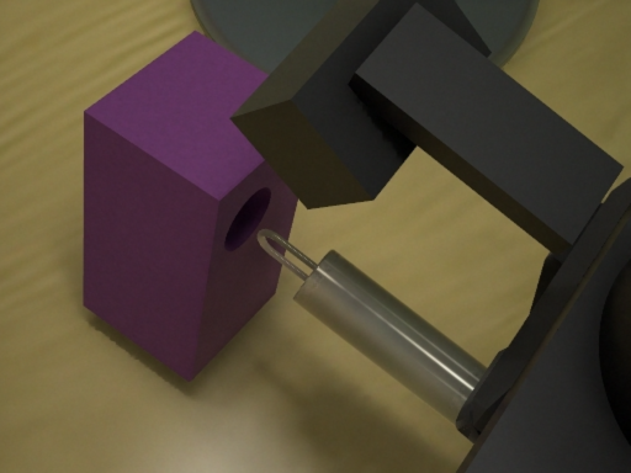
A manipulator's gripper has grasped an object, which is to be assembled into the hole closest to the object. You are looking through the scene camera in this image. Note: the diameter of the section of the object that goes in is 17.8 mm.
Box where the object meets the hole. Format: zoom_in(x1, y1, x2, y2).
zoom_in(140, 130, 430, 420)
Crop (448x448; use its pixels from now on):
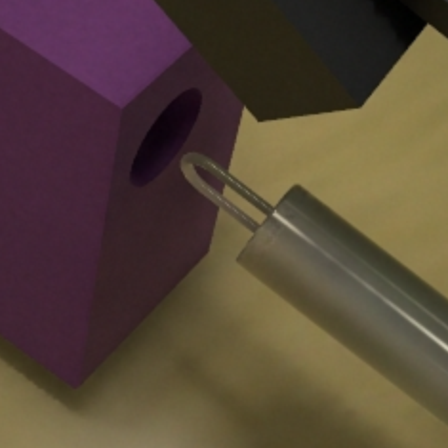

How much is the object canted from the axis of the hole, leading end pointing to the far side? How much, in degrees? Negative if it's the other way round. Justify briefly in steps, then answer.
If it were straight, the object would be seen about 73° from end-on
It's seen about 84° from end-on
Its rear end leans 84 - 73 = 11° to the far side, so its leading end points to the near side
Answer: -11

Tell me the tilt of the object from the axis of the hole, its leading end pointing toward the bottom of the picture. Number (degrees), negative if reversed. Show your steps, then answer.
Leading end at (182, 157)
50 mm back along its center line: (409, 332)
If it were straight, that would be at (419, 315)
The difference has a component of 19.9 px toward the bottom of the picture
At about 5.86 px/mm, that's 19.9 / 5.86 = 3.4 mm
Its rear end leans asin(3.4 / 50) = 4° that way, so its leading end points toward the top of the picture
Answer: -4

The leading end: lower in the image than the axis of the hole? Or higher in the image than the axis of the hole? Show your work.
Leading end at (182, 157), hole at (166, 137)
Gap along the axis ≈ 4.7 mm
Pushed straight in, it lands at (161, 143)
Its miss has a component of 7.8 px toward the bottom of the picture
Scale that way ≈ 5.67 px/mm
Offset = 7.8 / 5.67 = 1.4 mm
Answer: lower

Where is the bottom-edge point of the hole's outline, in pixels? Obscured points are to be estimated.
(133, 187)

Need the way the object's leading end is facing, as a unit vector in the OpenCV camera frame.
[-0.79, -0.61, 0.07]

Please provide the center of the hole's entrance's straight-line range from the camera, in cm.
28.7 cm
